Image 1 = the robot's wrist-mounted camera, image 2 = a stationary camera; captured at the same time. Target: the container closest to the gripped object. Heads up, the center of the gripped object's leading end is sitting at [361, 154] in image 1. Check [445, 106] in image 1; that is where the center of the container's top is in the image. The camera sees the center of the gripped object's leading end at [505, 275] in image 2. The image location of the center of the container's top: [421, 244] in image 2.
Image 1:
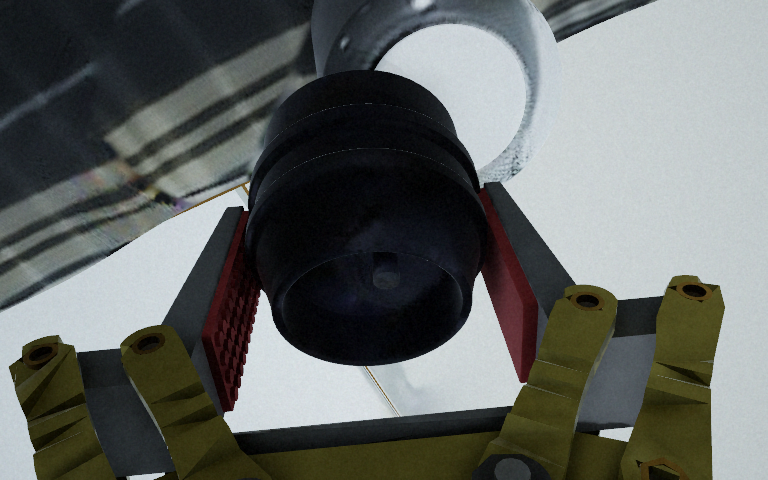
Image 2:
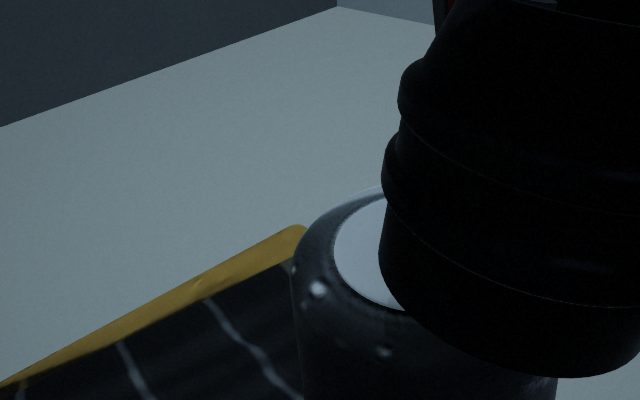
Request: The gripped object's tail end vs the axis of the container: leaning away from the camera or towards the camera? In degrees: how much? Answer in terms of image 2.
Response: 6° away
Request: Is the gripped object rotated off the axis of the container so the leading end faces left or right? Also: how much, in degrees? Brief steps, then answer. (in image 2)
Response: Leading end at [505, 275]
50 mm back along its center line: [583, 61]
If it were straight, that would be at [527, 68]
The difference has a component of 60.3 px right
At about 6.04 px/mm, that's 60.3 / 6.04 = 10.0 mm
Its tail end leans asin(10.0 / 50) = 12° that way, so its leading end points left
Answer: 12° left
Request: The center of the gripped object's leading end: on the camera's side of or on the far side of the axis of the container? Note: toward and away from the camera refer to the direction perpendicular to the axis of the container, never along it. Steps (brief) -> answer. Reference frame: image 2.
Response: Image 2: leading end at [505, 275], container at [421, 244]
Image 1: leading end at [361, 154], container at [445, 106]
Let g be the gap along the axis, d the offset away from image 2's camera, and s the offset to the right in image 2
s ≈ 20.9 mm
In image 2 it looks -7.1 mm out along the axis: 0.76 g + 0.64 d - 0.06 s = -7.1
In image 1 it looks -29.1 mm across the axis (right is positive): 0.71 d - 0.7 s = -29.1
Solving: g = 9.5 mm, d = -20.4 mm
Answer: camera's side
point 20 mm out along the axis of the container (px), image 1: [455, 131]
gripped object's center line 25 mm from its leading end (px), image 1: [365, 210]
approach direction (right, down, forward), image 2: [0.12, 0.81, 0.57]
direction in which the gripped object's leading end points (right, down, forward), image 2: [-0.10, 0.85, 0.52]
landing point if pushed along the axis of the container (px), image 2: [502, 303]
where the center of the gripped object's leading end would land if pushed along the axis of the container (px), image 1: [361, 141]
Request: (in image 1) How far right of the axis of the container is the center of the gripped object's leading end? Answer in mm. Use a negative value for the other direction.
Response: -28.5
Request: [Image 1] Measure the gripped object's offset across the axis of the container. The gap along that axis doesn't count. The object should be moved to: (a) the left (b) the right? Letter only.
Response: b
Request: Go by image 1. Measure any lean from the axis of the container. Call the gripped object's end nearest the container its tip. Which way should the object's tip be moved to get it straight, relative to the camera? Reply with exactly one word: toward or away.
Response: away
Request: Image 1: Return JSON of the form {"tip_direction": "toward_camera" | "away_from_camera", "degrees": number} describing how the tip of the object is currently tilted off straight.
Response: {"tip_direction": "toward_camera", "degrees": 13}
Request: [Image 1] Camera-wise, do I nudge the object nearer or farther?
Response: nearer
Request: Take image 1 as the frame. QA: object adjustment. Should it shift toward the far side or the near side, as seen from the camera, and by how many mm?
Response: Near side, 6.1 mm
